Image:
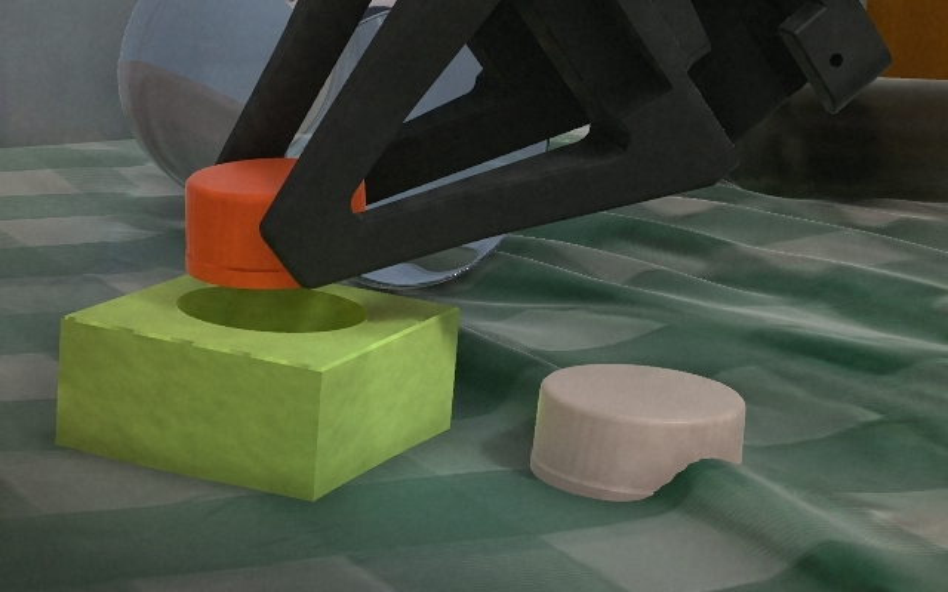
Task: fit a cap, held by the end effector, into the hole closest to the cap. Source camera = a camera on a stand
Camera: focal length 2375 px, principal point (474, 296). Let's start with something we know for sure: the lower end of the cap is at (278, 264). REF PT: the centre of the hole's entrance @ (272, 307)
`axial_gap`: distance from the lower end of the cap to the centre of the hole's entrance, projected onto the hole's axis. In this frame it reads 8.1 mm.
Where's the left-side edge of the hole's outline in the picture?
(176, 301)
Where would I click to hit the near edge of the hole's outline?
(270, 332)
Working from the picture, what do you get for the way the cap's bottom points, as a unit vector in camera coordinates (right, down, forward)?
[0.01, 0.96, 0.27]
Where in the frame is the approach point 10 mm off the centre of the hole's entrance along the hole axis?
(276, 254)
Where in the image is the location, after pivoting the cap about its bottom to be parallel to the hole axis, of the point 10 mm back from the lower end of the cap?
(281, 210)
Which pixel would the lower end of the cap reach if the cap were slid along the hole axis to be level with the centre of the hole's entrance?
(275, 308)
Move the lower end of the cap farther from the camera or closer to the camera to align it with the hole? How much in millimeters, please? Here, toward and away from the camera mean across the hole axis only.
0 mm
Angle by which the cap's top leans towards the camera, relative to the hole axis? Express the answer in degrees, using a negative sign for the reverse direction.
2
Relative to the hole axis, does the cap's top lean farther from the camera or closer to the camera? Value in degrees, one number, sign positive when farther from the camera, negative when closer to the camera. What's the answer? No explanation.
-2
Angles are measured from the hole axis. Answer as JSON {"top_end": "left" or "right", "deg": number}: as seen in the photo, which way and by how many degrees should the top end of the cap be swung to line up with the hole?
{"top_end": "right", "deg": 6}
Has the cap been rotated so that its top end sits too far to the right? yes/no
no
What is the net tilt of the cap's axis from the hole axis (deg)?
6
